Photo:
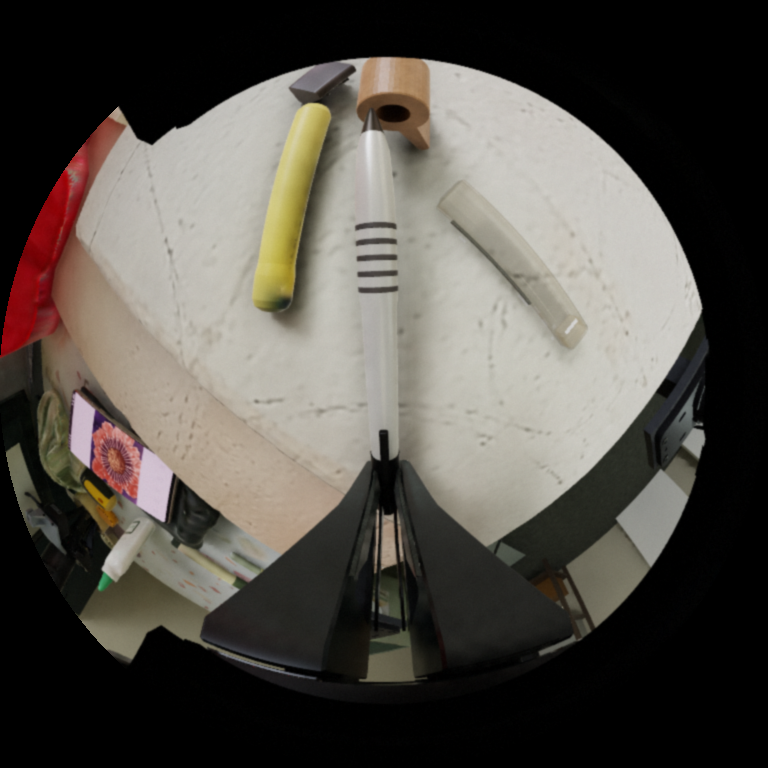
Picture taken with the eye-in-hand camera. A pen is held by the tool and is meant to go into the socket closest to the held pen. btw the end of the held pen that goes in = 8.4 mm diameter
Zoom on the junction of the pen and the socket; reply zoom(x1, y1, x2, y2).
zoom(290, 60, 440, 210)
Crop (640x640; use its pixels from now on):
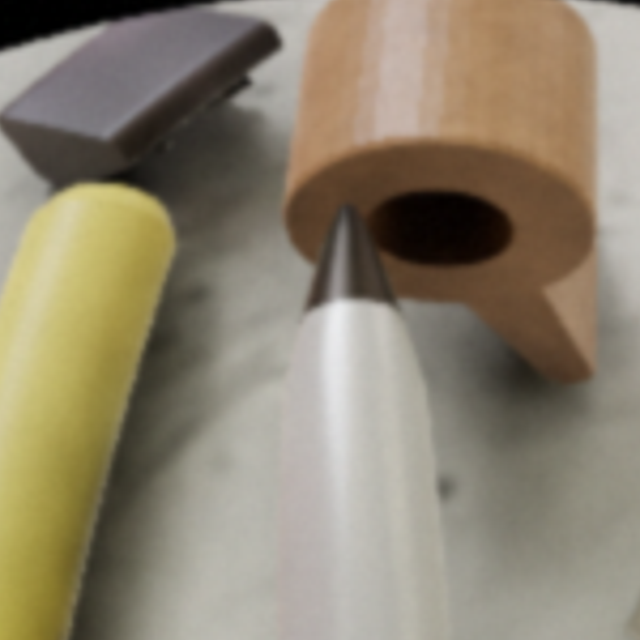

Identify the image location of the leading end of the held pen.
[347, 204]

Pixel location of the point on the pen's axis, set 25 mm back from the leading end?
[358, 530]

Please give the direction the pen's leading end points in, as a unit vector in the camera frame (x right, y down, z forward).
[-0.03, -0.90, -0.43]

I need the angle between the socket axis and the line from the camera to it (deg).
52°

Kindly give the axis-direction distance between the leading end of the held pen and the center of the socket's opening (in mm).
1.6 mm

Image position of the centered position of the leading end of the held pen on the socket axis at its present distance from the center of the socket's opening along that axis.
[438, 246]

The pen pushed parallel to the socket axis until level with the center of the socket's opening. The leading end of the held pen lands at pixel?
[349, 187]

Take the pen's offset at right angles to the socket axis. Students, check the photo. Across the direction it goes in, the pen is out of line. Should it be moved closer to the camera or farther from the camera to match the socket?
Farther

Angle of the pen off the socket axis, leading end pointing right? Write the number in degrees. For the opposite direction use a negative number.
-5

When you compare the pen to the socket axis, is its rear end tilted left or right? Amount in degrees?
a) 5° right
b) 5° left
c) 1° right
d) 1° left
a

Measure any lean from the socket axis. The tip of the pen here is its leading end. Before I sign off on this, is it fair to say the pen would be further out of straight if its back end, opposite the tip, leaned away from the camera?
Yes

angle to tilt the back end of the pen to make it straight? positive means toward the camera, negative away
+5°
